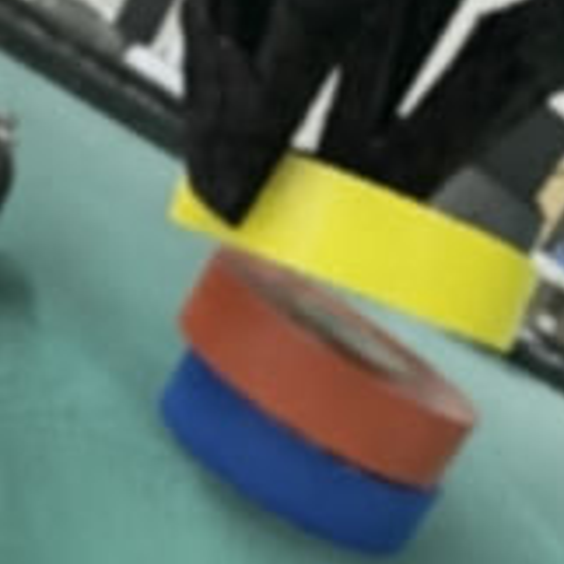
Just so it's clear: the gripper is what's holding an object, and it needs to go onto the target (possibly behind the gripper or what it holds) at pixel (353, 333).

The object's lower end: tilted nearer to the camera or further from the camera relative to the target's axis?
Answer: Nearer

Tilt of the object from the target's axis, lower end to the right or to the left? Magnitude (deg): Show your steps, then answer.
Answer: Lower end at [342, 288]
10 mm back along its center line: [358, 242]
If it were straight, that would be at [367, 247]
The difference has a component of 10.0 px to the left
At about 4.8 px/mm, that's 10.0 / 4.8 = 2.1 mm
Its tail end leans asin(2.1 / 10) = 12° that way, so its lower end points to the right
So: Right, 12°
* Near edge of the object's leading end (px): [334, 285]
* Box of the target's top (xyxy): [214, 243, 480, 423]
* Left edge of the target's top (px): [216, 244]
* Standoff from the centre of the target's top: 11.4 mm
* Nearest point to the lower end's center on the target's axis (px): [377, 293]
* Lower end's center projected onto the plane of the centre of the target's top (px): [315, 333]
